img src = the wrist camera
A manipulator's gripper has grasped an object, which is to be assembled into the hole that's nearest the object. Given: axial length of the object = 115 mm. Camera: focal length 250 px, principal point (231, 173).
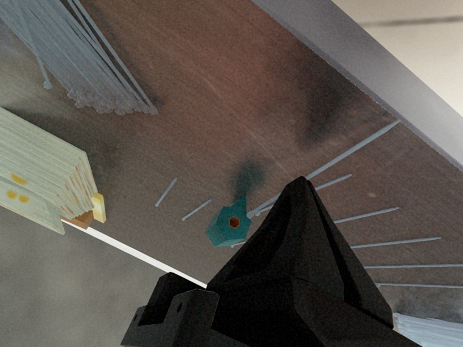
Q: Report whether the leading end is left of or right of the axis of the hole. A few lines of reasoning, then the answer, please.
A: Leading end at (248, 216), hole at (234, 222)
Gap along the axis ≈ 23.7 mm
Pushed straight in, it lands at (237, 223)
Its miss has a component of 3.0 px right
Scale that way ≈ 1.13 px/mm
Offset = 3.0 / 1.13 = 2.7 mm
Answer: Right
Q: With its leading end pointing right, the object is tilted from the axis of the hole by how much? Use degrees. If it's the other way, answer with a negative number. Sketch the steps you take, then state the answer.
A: Leading end at (248, 216)
50 mm back along its center line: (294, 187)
If it were straight, that would be at (280, 194)
The difference has a component of 17.0 px right
At about 1.49 px/mm, that's 17.0 / 1.49 = 11.4 mm
Its tail end leans asin(11.4 / 50) = 13° that way, so its leading end points left
Answer: -13
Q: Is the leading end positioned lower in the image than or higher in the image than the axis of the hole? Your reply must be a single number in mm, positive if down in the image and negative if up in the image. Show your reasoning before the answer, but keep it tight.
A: Leading end at (248, 216), hole at (234, 222)
Gap along the axis ≈ 23.7 mm
Pushed straight in, it lands at (237, 223)
Its miss has a component of 0.9 px down in the image
Scale that way ≈ 1.18 px/mm
Offset = 0.9 / 1.18 = 0.8 mm
Answer: 0.8
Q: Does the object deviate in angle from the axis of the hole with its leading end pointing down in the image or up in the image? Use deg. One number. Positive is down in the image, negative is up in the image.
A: 8
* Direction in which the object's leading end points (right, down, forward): [-0.52, 0.48, 0.71]
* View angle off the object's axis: 42°
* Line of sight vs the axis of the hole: 24°
